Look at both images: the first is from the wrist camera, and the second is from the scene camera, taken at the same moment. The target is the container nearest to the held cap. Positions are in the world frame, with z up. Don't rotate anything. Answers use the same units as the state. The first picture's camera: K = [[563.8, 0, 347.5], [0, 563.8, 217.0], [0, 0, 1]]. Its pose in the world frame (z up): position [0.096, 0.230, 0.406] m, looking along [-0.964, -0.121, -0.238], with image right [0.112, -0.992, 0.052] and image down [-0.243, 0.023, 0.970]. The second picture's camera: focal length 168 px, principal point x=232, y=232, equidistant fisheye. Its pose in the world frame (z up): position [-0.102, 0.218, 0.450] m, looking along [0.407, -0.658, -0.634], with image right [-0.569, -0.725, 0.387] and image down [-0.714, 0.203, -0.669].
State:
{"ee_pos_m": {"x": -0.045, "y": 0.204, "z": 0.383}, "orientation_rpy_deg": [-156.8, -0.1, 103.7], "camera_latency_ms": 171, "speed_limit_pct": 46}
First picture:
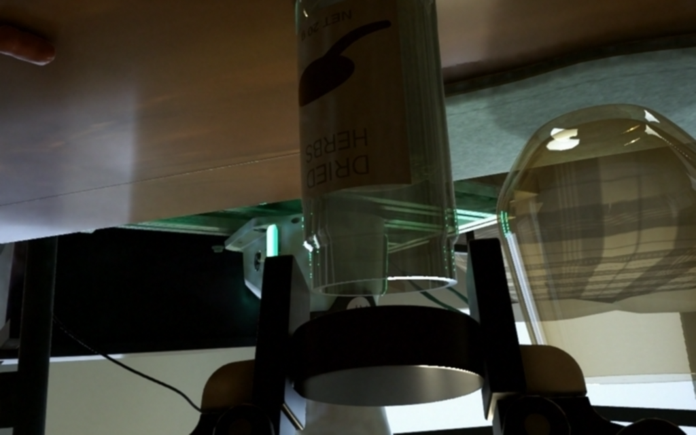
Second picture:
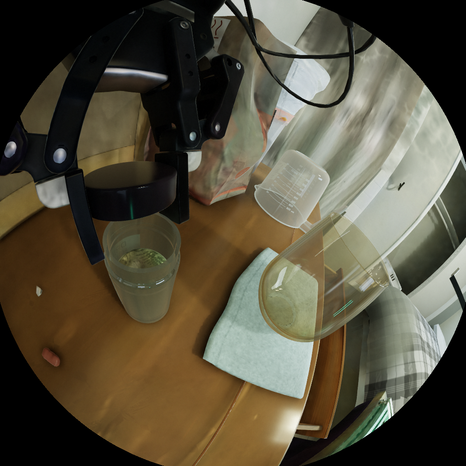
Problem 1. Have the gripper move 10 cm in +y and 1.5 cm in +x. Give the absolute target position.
{"x": -0.030, "y": 0.304, "z": 0.383}
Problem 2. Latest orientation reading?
[-156.8, -0.1, 103.7]
